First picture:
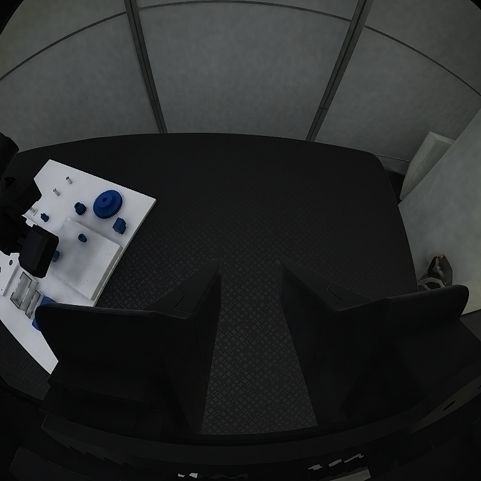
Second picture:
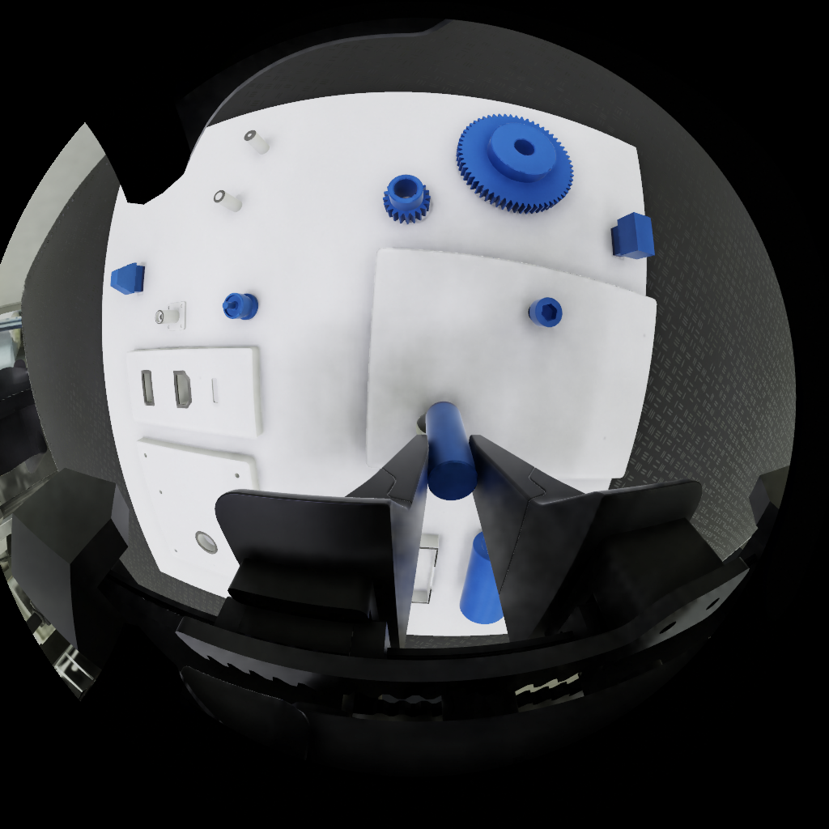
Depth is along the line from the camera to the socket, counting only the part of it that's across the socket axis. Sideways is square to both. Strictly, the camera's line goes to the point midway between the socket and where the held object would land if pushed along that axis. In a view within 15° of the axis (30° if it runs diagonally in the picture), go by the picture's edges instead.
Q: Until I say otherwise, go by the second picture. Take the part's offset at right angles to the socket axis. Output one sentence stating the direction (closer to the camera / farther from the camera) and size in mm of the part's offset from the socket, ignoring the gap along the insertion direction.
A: The part is 6 mm closer to the camera.
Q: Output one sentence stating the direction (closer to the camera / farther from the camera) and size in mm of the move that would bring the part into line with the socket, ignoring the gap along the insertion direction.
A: Move it 6 mm farther from the camera.
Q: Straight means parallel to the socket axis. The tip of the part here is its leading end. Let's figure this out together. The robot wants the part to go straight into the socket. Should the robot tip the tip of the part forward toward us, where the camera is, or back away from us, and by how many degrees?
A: Back away from us, 8 degrees.
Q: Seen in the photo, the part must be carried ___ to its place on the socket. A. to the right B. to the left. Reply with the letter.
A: B
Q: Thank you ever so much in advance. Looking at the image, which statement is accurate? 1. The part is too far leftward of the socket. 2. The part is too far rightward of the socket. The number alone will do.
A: 2
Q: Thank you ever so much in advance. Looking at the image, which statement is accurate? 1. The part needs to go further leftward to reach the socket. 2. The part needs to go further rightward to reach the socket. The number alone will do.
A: 1
